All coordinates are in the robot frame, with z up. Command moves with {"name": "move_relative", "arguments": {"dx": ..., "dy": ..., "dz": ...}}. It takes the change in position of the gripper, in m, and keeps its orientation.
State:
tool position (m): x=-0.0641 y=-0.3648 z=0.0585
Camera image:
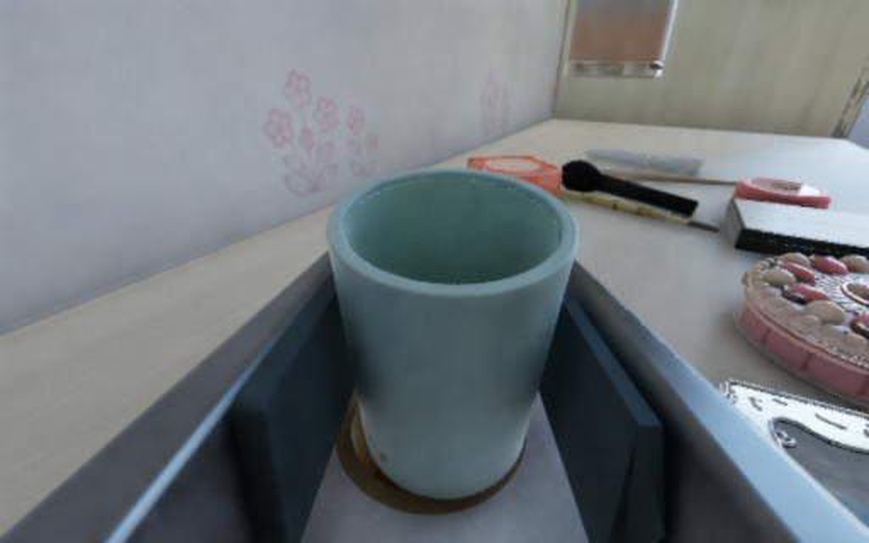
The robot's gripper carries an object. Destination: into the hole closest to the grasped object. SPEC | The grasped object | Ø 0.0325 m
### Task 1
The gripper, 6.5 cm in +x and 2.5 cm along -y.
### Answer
{"name": "move_relative", "arguments": {"dx": 0.0650, "dy": -0.0250, "dz": 0.0000}}
